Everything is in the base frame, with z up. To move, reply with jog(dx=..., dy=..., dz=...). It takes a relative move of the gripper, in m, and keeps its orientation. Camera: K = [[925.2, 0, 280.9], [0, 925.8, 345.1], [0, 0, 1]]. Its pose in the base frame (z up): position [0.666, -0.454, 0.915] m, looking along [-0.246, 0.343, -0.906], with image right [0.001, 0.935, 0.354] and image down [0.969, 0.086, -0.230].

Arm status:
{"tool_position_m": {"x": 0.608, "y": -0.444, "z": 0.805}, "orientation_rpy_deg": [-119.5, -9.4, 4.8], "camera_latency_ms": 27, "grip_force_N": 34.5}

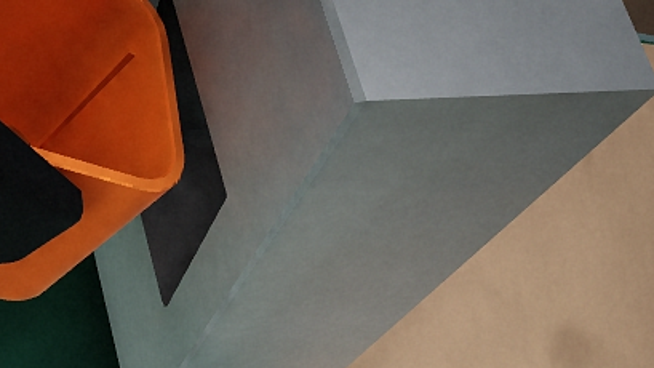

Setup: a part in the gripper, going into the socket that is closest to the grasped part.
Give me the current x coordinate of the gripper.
0.608
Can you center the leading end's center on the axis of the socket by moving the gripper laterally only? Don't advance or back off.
jog(dx=0.000, dy=0.000, dz=0.000)
